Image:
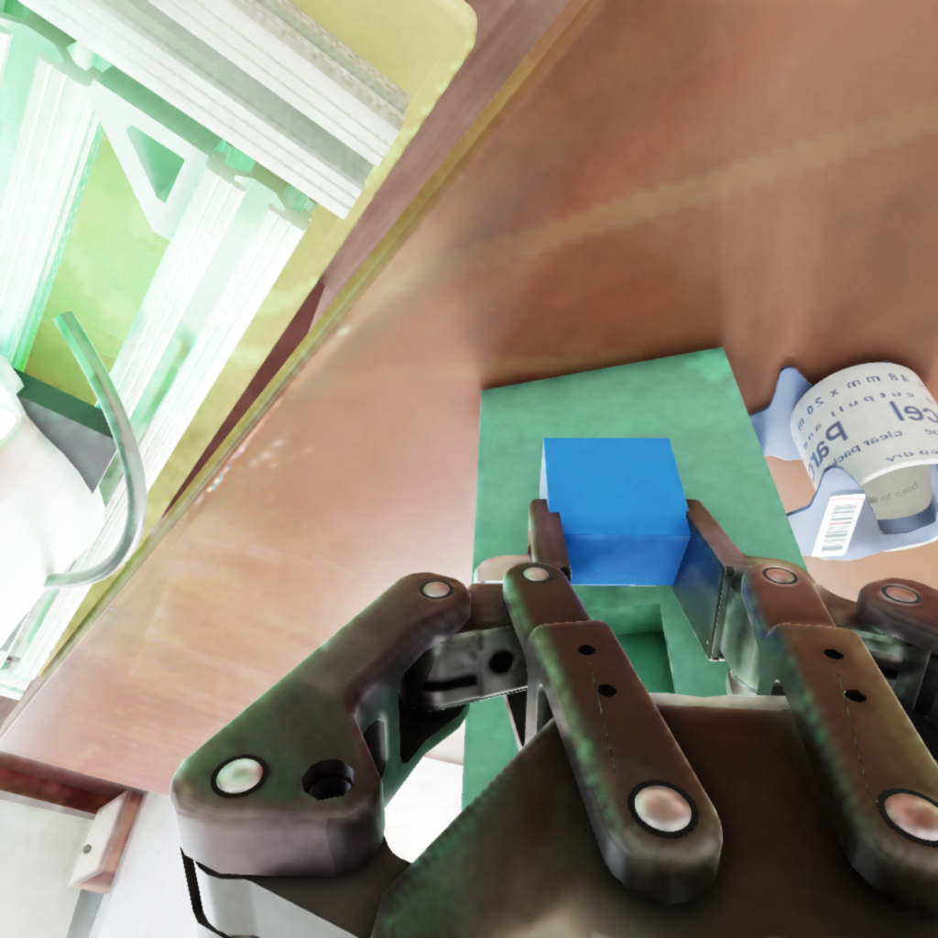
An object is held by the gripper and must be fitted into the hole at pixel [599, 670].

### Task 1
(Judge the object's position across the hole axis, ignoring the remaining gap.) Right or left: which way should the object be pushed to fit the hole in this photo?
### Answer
It should be pushed to the left.
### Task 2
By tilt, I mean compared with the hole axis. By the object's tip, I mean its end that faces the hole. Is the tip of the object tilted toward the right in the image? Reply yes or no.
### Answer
no
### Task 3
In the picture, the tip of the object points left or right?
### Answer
left
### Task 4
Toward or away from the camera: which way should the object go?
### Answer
Toward the camera
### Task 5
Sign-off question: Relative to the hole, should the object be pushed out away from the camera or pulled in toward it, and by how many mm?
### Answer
In toward the camera, 22.8 mm
